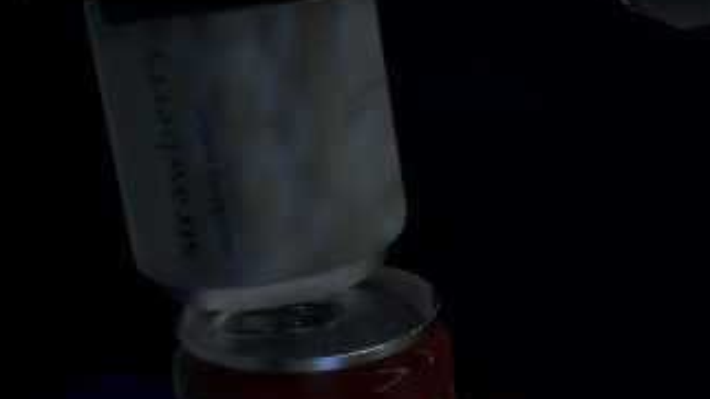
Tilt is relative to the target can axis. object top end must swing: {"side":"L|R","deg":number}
{"side":"R","deg":5}
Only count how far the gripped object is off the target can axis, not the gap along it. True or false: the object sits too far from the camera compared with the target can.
True
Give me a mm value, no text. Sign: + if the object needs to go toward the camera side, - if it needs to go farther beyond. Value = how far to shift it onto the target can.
15.0
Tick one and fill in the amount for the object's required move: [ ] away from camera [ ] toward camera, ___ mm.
Toward camera, 15.0 mm
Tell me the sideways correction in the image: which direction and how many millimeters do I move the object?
Right, 5.9 mm
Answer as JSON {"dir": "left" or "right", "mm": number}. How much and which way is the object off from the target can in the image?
{"dir": "left", "mm": 5.9}
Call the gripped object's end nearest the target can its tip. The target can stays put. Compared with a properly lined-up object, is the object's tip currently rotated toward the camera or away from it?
The tip is rotated 3° toward the camera.
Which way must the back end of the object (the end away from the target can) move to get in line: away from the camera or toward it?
Toward it
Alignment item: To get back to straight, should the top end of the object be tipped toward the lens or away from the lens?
The top end should be tipped 3° toward the lens.
